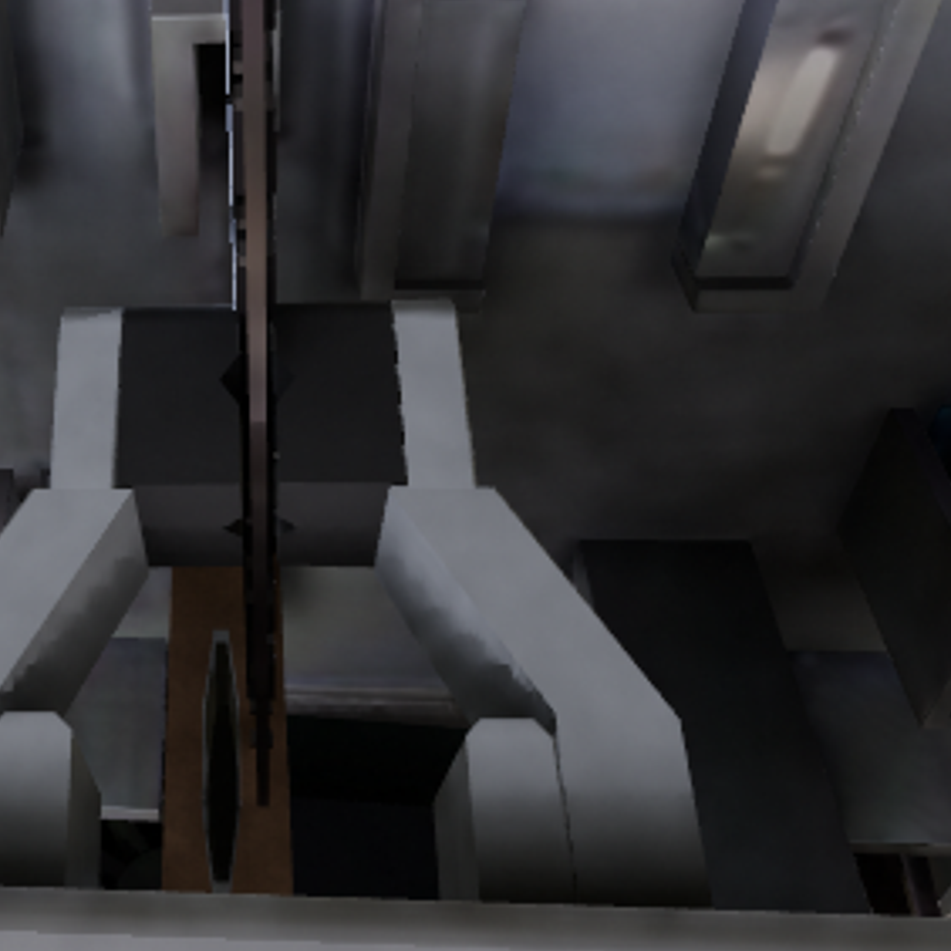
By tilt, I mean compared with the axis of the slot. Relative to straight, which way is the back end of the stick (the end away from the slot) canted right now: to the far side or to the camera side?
Camera side
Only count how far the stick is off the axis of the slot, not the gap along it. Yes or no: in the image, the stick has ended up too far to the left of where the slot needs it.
No
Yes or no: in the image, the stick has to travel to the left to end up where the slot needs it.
Yes
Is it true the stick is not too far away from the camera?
No
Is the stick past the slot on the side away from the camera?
Yes
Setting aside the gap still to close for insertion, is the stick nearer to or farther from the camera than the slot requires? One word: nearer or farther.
farther
